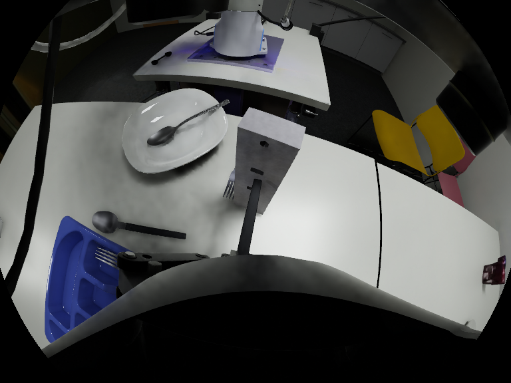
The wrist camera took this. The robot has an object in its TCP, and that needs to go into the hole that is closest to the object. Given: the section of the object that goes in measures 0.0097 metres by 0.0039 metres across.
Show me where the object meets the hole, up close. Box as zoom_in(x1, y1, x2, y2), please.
zoom_in(210, 140, 310, 240)
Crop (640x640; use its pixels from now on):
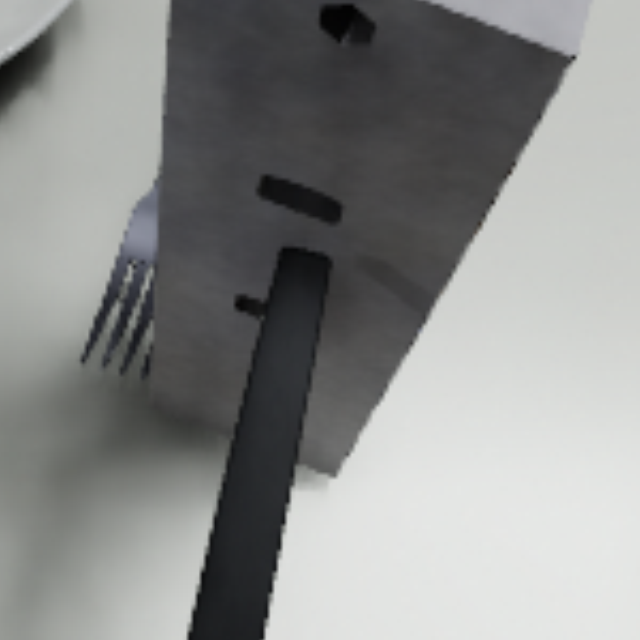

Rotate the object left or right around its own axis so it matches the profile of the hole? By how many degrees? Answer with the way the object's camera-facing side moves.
Can't tell exactly from this view: somewhere between 12° left and 21° right. A closer look or another angle would help.

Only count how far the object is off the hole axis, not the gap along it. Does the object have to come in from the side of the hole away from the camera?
Yes

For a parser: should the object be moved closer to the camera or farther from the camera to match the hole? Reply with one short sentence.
It should be moved closer to the camera.

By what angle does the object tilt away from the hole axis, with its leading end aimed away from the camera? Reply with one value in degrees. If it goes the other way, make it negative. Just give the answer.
-1
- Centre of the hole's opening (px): (300, 198)
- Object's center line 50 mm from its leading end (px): (242, 552)
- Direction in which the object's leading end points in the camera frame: [0.19, -0.90, 0.39]
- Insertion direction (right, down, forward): [0.33, -0.85, 0.41]
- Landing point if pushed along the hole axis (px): (317, 223)
